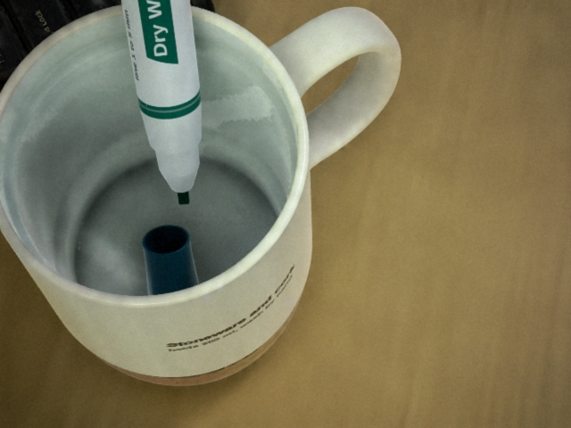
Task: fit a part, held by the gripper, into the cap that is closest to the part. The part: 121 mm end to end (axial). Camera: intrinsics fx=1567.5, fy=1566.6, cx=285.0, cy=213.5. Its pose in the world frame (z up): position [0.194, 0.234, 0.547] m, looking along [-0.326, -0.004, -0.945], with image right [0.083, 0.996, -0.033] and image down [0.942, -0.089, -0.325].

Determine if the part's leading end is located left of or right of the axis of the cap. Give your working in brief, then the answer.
Leading end at (184, 204), cap at (165, 239)
Gap along the axis ≈ 12.3 mm
Pushed straight in, it lands at (189, 236)
Its miss has a component of 23.8 px right
Scale that way ≈ 3.31 px/mm
Offset = 23.8 / 3.31 = 7.2 mm
=> right
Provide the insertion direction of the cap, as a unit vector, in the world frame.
[0.53, 0.00, -0.85]
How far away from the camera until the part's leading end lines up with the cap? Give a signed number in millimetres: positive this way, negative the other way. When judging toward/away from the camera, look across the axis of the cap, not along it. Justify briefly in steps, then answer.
Leading end at (184, 204), cap at (165, 239)
Gap along the axis ≈ 12.3 mm
Pushed straight in, it lands at (189, 236)
Its miss has a component of 0.2 px away from the camera
Scale that way ≈ 2.08 px/mm
Offset = 0.2 / 2.08 = 0.1 mm
=> -0.1
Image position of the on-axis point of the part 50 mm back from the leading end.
(164, 63)
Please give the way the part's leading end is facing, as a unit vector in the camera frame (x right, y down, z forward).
[0.07, 0.78, 0.62]
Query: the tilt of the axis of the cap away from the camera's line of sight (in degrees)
51°
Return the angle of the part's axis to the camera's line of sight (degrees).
52°
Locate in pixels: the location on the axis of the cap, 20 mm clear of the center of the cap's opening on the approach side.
(157, 187)
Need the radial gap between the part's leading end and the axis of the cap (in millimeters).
7.2 mm
